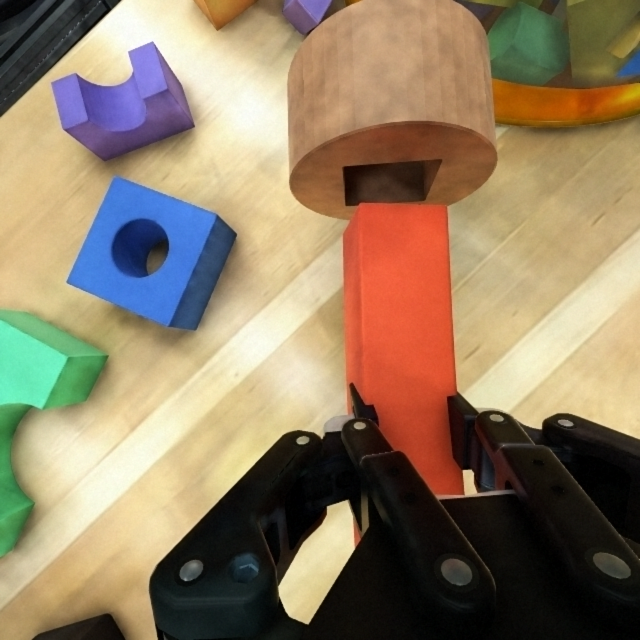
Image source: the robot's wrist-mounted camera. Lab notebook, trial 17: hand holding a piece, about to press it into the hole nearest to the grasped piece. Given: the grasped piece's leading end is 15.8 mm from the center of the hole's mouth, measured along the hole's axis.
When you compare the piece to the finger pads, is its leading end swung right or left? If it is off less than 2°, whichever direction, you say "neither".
Right
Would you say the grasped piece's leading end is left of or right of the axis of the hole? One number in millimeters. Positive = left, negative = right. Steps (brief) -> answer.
Leading end at (390, 220), hole at (388, 185)
Gap along the axis ≈ 15.8 mm
Pushed straight in, it lands at (388, 186)
Its miss has a component of 0.5 px right
Scale that way ≈ 2.27 px/mm
Offset = 0.5 / 2.27 = 0.2 mm
Answer: -0.2
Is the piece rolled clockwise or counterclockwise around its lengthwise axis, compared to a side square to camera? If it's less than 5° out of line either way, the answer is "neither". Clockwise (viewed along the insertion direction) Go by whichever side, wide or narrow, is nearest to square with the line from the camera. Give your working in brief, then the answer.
Across its leading end, its midline runs from (349, 219) to (429, 221)
Square to the camera, that would run from (349, 224) to (432, 216)
So it's rolled about 19° clockwise
Answer: Clockwise
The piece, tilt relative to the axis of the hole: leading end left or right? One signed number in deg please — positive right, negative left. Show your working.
Leading end at (390, 220)
50 mm back along its center line: (394, 331)
If it were straight, that would be at (395, 331)
The difference has a component of 0.4 px left
At about 2.34 px/mm, that's 0.4 / 2.34 = 0.2 mm
Its back end leans asin(0.2 / 50) = 0° that way
Answer: 0
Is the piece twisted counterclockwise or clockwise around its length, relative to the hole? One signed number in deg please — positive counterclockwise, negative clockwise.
-13
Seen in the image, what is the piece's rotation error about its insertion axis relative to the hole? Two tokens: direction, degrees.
clockwise 13
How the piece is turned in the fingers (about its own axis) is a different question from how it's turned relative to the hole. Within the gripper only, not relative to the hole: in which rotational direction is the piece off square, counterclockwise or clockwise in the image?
Clockwise
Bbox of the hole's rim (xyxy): [342, 158, 443, 206]
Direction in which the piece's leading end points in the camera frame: [-0.02, -1.00, 0.09]
